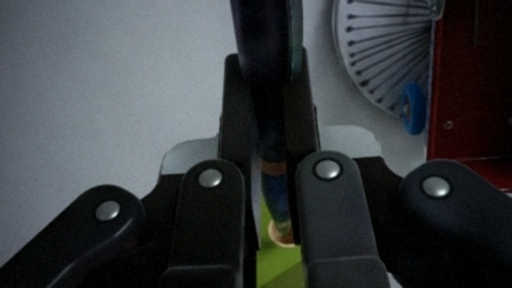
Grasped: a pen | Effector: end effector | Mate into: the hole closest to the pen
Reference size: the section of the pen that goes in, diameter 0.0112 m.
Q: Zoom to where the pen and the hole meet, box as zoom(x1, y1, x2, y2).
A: zoom(220, 148, 360, 288)
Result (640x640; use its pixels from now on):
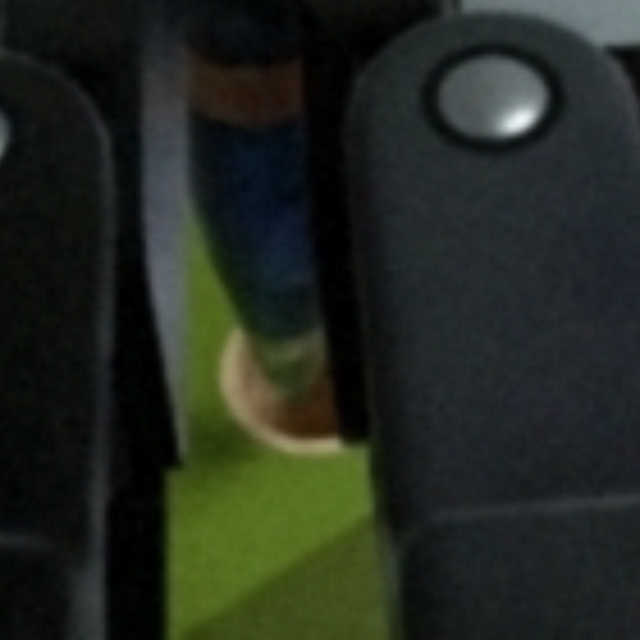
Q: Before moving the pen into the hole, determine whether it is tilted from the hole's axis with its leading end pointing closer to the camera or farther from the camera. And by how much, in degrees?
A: farther, 1°
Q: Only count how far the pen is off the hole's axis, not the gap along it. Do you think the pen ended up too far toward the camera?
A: Yes
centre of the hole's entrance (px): [314, 369]
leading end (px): [292, 391]
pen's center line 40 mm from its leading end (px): [262, 100]
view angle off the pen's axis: 28°
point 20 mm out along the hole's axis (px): [301, 238]
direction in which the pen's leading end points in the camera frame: [0.09, 0.60, 0.79]
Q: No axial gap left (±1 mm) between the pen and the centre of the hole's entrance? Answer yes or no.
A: no
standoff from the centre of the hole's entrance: 8 mm
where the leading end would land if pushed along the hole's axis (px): [297, 437]
